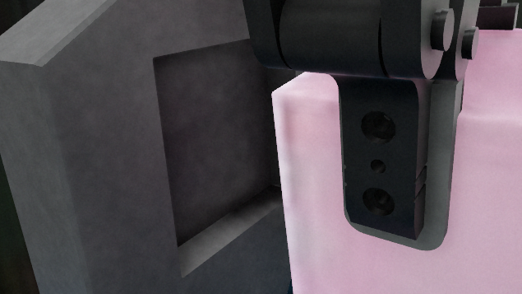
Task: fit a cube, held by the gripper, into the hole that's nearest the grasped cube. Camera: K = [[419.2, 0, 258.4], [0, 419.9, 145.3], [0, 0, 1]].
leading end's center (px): (338, 154)
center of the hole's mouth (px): (243, 142)
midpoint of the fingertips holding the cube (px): (437, 158)
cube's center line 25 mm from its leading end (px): (415, 170)
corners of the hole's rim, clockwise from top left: (151, 57), (294, 29), (297, 191), (181, 278)
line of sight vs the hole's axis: 54 degrees
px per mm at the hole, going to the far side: 1.7
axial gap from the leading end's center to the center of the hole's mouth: 31 mm
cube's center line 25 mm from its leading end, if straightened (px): (415, 169)
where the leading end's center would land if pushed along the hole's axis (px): (263, 139)
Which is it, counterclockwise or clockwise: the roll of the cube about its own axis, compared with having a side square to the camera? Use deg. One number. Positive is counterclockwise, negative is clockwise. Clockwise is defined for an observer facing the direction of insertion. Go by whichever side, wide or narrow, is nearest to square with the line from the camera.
31
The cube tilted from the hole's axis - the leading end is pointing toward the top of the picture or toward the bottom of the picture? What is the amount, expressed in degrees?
0 degrees
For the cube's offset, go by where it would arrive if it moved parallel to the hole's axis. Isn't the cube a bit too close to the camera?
No
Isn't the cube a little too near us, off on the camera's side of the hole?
No
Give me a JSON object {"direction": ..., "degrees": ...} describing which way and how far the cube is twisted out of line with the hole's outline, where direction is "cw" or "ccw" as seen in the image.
{"direction": "ccw", "degrees": 7}
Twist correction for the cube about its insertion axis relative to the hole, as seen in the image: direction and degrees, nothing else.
clockwise 7°
